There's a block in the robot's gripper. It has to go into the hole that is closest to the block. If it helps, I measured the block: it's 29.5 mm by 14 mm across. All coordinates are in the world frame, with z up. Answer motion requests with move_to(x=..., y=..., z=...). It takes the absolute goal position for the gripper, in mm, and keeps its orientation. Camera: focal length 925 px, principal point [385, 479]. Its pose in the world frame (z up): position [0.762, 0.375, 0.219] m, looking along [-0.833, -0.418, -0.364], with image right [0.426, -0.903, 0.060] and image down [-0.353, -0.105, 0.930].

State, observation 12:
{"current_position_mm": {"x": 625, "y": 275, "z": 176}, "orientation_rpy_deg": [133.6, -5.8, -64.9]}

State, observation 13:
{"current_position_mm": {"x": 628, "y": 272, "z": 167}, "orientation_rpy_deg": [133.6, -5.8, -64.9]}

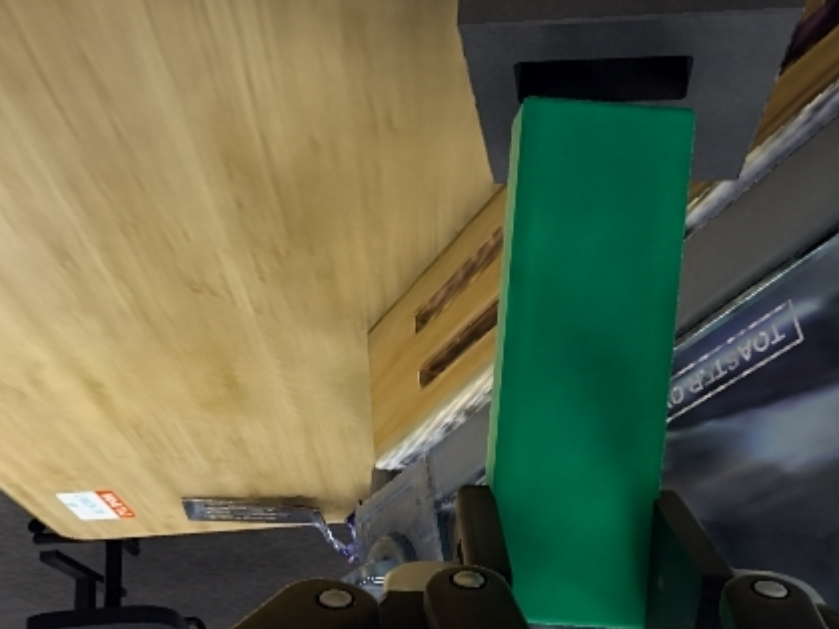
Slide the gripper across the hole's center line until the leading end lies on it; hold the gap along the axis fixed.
move_to(x=625, y=270, z=166)
